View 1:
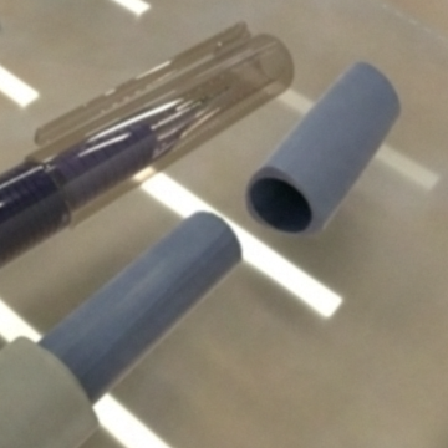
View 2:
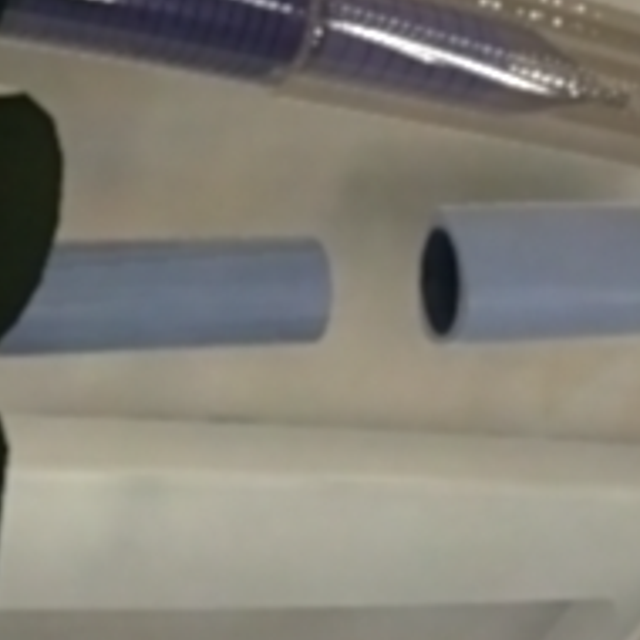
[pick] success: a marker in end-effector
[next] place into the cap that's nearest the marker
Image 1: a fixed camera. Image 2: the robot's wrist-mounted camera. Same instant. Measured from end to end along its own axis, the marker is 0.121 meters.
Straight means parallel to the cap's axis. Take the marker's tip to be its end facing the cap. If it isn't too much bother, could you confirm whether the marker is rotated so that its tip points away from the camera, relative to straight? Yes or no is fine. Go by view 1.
Yes
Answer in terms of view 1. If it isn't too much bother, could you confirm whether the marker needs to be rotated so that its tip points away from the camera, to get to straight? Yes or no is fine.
No
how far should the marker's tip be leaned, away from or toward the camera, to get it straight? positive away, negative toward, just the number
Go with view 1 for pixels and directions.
-3°
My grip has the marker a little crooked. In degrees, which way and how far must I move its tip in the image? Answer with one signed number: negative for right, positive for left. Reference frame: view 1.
7°
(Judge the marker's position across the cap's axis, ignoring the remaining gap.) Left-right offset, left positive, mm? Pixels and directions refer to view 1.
4.0 mm
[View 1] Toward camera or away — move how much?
2.7 mm away from the camera.
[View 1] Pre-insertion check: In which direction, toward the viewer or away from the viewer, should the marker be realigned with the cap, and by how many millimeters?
Away from the viewer, 2.7 mm
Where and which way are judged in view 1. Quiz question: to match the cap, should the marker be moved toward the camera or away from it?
Away from it
